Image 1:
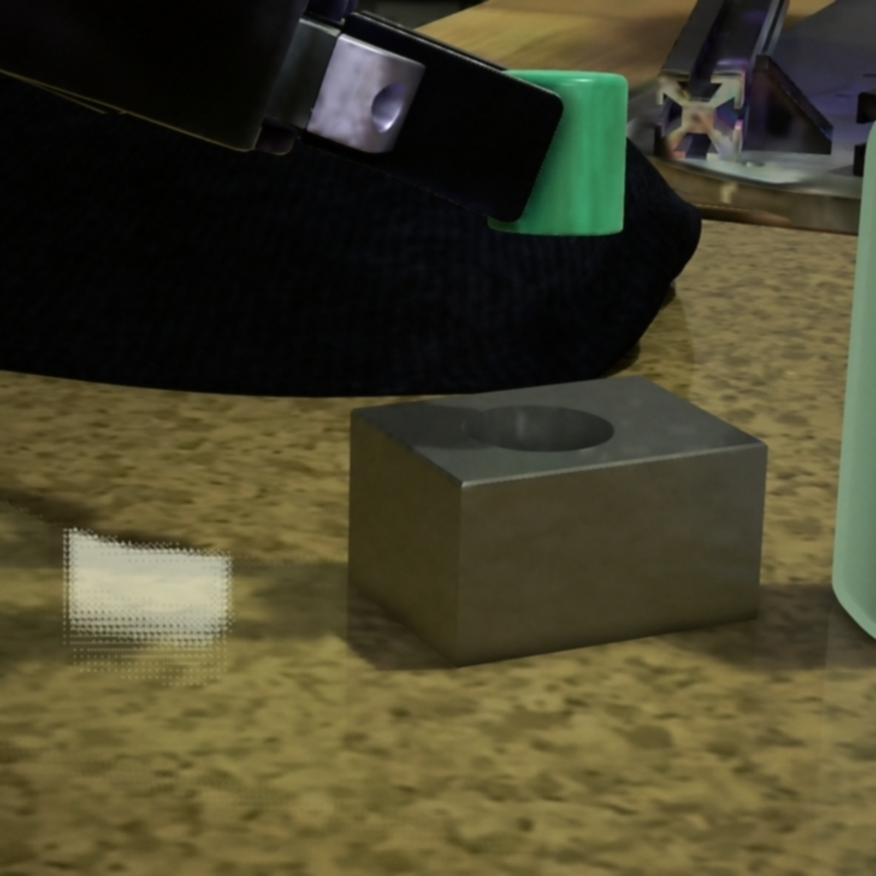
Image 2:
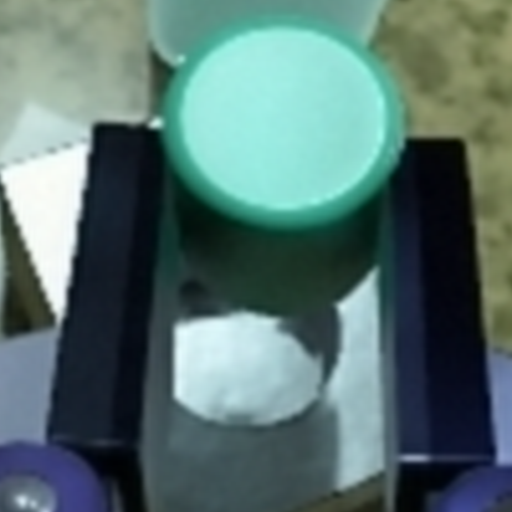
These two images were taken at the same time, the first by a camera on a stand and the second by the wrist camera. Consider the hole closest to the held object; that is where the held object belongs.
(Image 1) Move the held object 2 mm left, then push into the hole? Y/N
No. Swing the held object's tail end 8 degrees towards the camera, pivoting on its lower end. Then make that move, and slide it straight in.
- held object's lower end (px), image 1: (555,228)
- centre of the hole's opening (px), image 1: (538,428)
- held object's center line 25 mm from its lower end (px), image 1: (560,76)
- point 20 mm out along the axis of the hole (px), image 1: (542,314)
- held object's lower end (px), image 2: (281,221)
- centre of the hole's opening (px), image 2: (242,329)
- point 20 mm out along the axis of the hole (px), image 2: (262,279)
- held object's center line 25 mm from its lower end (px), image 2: (281,117)
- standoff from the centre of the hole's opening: 35 mm
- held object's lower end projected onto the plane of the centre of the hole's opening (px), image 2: (243,317)
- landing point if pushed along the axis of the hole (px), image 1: (547,428)

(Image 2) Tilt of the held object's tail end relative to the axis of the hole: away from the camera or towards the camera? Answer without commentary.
towards

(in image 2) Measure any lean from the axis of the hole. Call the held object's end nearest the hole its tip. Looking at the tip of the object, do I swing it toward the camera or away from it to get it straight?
Toward

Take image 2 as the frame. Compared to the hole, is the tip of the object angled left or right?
Right.

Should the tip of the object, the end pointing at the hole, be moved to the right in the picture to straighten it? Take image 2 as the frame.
No
